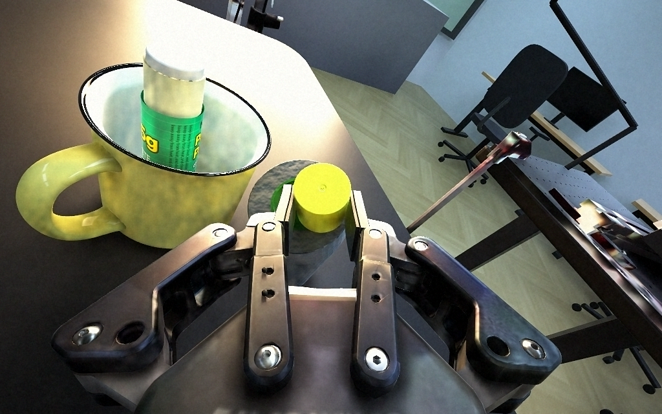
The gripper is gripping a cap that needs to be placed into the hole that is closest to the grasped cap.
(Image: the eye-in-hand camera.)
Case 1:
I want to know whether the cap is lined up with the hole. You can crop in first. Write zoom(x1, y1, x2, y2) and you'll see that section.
zoom(250, 130, 410, 290)
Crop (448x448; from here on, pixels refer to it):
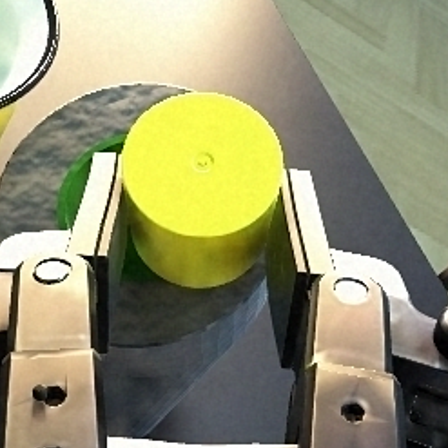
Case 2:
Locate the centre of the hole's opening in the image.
[139, 204]
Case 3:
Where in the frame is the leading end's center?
[199, 222]
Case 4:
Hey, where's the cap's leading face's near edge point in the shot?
[209, 287]
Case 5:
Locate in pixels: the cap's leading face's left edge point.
[130, 230]
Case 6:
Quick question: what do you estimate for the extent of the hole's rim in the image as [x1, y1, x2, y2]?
[65, 139, 212, 273]
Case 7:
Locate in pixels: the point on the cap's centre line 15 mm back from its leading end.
[201, 193]
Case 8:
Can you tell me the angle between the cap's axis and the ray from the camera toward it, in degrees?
22.4
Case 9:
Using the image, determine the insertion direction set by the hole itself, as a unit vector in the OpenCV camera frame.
[-0.02, 0.41, 0.91]
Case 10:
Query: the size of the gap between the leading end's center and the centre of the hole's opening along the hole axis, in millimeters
5
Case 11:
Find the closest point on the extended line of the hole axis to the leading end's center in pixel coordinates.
[137, 194]
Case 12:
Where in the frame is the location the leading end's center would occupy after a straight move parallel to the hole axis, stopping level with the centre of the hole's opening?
[200, 231]
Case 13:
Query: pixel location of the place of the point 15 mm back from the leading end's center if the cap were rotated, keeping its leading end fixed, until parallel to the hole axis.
[198, 192]
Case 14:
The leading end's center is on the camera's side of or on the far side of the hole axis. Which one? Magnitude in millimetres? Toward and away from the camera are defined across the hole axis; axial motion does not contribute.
9 mm to the camera's side
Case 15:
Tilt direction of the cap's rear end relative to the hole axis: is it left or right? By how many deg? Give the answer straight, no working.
1.8° right
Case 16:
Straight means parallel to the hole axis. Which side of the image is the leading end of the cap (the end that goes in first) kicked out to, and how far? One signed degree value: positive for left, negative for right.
1.8°
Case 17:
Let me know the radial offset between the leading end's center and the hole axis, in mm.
15
